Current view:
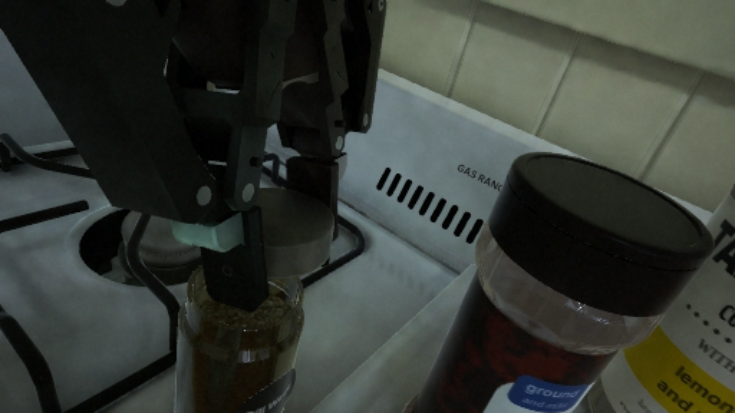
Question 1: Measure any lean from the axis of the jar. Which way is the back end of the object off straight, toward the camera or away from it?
Away from the camera, by 3°.

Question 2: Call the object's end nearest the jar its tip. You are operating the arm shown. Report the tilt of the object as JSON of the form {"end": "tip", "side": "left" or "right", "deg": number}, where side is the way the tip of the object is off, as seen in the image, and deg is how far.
{"end": "tip", "side": "right", "deg": 5}

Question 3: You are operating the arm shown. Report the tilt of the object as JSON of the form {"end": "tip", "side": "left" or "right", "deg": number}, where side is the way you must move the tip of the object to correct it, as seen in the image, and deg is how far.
{"end": "tip", "side": "left", "deg": 5}

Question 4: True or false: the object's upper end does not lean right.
true

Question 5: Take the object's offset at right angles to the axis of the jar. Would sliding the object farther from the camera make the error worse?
Yes

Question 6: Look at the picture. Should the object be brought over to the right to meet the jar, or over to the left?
left

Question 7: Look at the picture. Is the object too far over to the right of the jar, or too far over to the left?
right

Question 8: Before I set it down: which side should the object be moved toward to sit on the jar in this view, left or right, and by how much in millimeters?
Left, 6.6 millimeters
